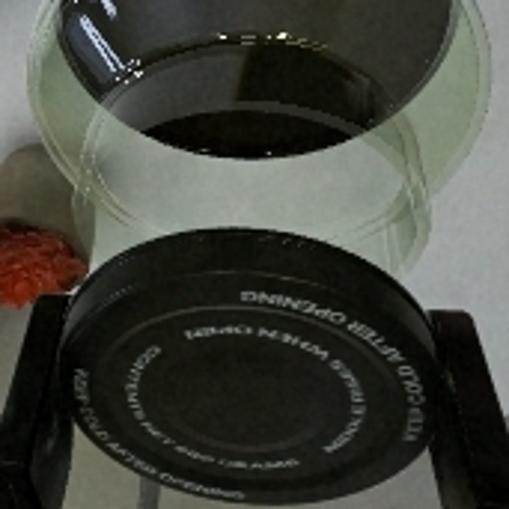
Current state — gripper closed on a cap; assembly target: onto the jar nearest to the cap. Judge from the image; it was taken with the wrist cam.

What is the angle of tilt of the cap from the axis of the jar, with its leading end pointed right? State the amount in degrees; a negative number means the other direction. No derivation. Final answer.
-0.7
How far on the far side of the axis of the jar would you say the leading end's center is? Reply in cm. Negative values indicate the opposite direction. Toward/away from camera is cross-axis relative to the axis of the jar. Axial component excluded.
2.5
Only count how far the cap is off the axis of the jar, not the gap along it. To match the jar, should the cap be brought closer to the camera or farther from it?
Closer
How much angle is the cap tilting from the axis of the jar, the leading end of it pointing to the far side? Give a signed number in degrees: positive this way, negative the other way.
7.4
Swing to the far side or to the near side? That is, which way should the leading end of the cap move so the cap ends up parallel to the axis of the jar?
near side
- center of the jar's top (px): (243,228)
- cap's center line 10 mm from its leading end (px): (241,406)
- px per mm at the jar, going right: 5.9
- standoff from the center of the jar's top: 1.0 cm
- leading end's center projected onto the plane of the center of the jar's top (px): (242,310)
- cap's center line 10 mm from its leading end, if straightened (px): (241,410)
